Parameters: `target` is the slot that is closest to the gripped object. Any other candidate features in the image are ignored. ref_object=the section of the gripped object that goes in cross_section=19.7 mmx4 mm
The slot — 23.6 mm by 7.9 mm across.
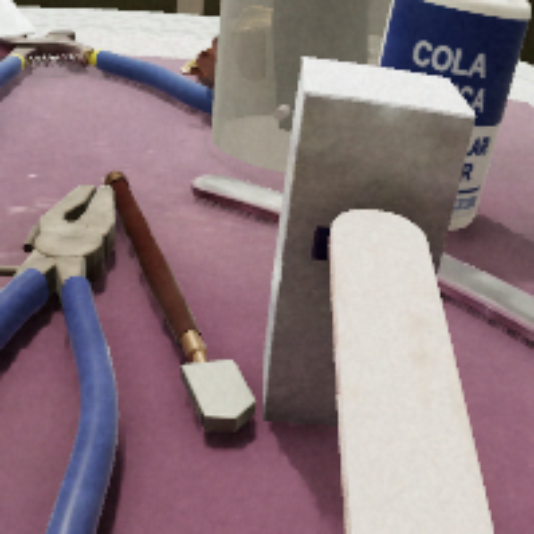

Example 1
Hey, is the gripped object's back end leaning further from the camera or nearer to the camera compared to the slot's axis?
Further
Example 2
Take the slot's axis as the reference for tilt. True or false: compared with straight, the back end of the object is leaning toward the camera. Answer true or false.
false
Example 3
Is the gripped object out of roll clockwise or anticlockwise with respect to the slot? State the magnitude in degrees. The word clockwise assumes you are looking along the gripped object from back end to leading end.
Clockwise, 1°
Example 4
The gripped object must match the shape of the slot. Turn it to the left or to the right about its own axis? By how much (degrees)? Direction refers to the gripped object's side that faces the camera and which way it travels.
Left, 1°
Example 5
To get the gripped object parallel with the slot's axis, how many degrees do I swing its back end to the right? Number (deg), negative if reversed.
3
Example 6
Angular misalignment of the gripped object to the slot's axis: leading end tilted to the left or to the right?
Right
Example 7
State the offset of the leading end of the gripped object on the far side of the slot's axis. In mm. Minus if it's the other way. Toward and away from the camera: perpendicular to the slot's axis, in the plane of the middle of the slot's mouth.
-11.8
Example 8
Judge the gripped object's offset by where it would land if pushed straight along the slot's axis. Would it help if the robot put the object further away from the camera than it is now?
Yes
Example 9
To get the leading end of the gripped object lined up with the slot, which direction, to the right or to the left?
Left
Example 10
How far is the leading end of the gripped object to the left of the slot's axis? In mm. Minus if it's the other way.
-2.8
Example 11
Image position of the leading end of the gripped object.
(374, 217)
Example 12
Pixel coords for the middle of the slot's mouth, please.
(368, 248)
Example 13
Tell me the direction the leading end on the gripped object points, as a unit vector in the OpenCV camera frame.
[-0.09, -0.66, 0.74]
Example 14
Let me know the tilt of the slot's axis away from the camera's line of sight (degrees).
28°
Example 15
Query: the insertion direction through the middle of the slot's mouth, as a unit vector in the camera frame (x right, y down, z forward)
[-0.12, -0.58, 0.81]
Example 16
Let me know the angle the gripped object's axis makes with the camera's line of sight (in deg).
31°
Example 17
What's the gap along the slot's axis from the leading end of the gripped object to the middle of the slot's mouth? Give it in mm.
9.4 mm
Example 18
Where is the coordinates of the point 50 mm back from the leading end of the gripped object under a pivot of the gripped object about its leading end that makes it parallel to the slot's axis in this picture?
(407, 352)
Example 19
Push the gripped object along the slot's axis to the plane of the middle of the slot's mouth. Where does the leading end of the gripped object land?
(370, 200)
